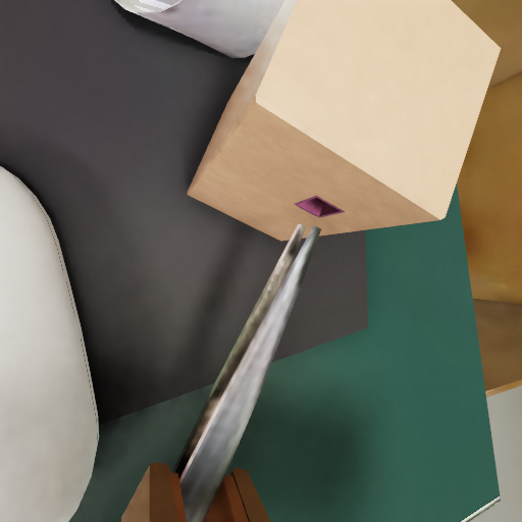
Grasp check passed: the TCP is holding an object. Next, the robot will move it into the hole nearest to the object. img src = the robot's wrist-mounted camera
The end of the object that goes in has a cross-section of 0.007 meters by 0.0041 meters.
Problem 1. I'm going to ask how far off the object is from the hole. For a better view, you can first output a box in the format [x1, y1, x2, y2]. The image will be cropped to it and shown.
[220, 160, 430, 370]
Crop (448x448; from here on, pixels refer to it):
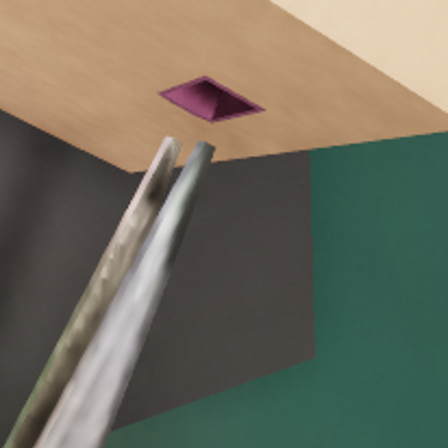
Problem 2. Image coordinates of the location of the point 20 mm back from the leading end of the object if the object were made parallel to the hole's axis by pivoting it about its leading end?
(120, 319)
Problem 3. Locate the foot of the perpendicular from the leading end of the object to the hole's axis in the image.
(191, 143)
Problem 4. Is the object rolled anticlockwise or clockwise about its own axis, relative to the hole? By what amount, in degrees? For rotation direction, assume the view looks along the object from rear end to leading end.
clockwise, 11 degrees
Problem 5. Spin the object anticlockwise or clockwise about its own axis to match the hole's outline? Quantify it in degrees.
anticlockwise, 11 degrees
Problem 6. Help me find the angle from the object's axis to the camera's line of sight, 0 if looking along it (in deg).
80 degrees
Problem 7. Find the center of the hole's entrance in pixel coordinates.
(207, 101)
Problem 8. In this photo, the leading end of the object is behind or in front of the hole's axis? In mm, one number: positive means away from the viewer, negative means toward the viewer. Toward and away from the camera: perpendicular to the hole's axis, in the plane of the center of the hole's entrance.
-0.5
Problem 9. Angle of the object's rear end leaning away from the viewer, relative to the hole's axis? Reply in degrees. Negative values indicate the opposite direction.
6
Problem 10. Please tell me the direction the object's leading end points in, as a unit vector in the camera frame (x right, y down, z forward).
[0.41, -0.91, 0.02]
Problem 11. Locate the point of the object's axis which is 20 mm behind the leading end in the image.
(112, 315)
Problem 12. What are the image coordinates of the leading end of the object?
(190, 141)
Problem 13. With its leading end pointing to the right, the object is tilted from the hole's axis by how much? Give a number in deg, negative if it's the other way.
3
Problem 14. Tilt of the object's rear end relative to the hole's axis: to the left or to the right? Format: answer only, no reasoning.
left
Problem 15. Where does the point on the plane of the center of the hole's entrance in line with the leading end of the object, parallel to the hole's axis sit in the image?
(206, 99)
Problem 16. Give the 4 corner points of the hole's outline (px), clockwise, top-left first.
(163, 95), (205, 80), (257, 109), (209, 120)
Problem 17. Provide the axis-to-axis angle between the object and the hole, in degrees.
7 degrees
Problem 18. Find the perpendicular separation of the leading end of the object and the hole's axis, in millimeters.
0.5 mm
